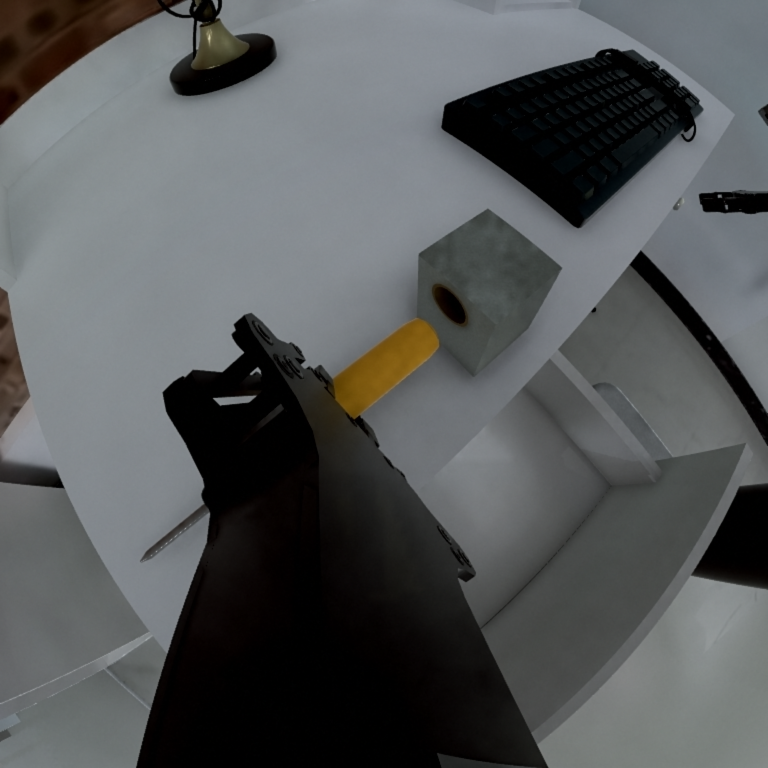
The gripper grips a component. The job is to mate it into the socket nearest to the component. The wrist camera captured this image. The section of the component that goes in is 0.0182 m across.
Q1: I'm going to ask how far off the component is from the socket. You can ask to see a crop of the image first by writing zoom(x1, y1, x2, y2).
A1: zoom(260, 230, 490, 460)
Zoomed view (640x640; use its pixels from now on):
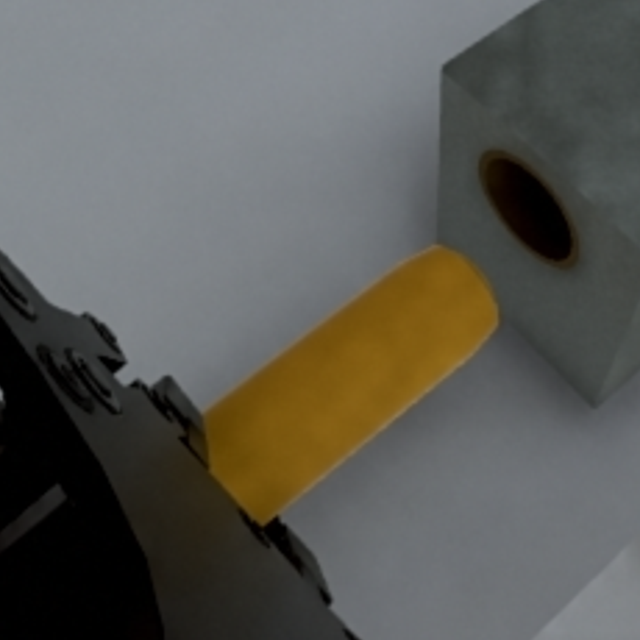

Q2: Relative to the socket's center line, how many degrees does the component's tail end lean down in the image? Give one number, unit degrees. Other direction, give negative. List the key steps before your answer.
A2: Leading end at (473, 279)
30 mm back along its center line: (323, 397)
If it were straight, that would be at (324, 397)
The difference has a component of 1.2 px up in the image
At about 6.7 px/mm, that's 1.2 / 6.7 = 0.2 mm
Its tail end leans asin(0.2 / 30) = 0° that way
Final answer: 0

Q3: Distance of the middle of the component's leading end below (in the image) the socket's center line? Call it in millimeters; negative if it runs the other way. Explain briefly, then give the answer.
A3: Leading end at (473, 279), socket at (527, 209)
Gap along the axis ≈ 14.6 mm
Pushed straight in, it lands at (540, 227)
Its miss has a component of 21.3 px down in the image
Scale that way ≈ 6.25 px/mm
Offset = 21.3 / 6.25 = 3.4 mm
Final answer: 3.4

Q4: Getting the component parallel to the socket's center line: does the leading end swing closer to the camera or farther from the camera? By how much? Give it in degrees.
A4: 1° farther
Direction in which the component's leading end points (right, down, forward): [0.77, -0.61, 0.16]
